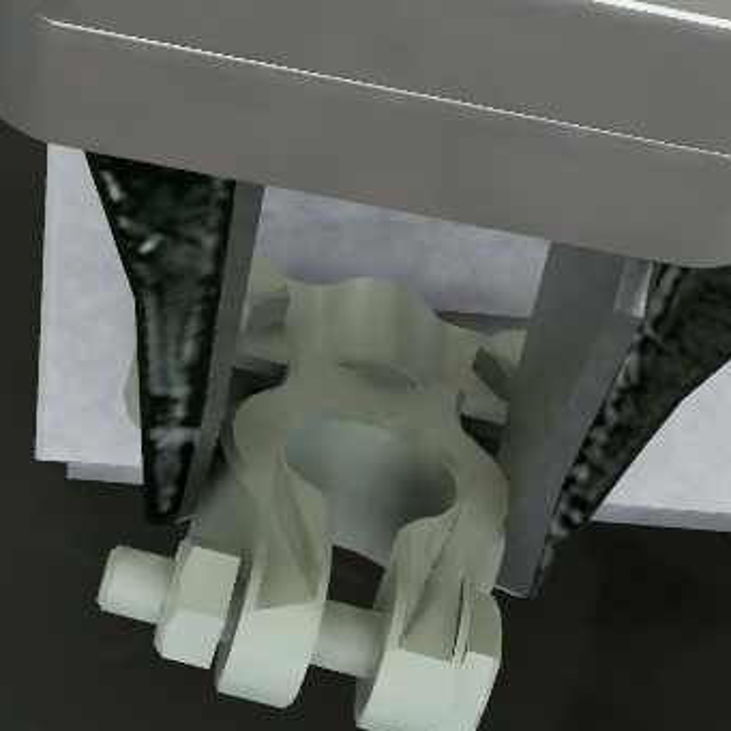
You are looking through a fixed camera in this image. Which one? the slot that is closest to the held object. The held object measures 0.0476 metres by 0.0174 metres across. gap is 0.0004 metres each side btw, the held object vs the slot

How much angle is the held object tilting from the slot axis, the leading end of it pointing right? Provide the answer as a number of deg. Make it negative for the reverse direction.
1.0
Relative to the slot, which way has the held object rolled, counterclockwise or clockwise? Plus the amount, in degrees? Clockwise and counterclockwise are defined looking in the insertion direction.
Clockwise, 11.6°
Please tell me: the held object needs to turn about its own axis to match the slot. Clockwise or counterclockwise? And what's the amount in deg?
Counterclockwise, 11.6°
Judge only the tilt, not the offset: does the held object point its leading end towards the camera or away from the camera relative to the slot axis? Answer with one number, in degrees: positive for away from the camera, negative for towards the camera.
-0.5
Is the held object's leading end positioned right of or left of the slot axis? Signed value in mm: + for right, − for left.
-7
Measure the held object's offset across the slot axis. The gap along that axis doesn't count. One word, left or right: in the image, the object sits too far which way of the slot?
left
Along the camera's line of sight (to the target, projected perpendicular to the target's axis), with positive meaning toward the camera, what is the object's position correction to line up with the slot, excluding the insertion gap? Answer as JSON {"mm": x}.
{"mm": -2}
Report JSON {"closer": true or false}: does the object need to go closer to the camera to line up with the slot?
{"closer": false}
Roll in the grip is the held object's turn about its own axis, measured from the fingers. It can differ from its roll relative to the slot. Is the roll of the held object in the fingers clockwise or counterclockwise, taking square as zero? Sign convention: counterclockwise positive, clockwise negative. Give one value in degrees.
-5.6
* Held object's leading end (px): [366, 346]
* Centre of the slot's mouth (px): [434, 301]
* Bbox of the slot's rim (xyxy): [205, 205, 664, 393]
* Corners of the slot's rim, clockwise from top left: [216, 205], [664, 244], [643, 393], [205, 357]
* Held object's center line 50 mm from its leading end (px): [348, 600]
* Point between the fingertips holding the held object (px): [347, 564]
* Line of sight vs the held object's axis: 26.9°
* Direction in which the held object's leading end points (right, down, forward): [-0.03, -0.46, 0.89]
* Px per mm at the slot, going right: 9.2
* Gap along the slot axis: 15 mm
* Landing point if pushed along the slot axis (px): [368, 283]
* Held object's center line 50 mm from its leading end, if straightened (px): [357, 595]
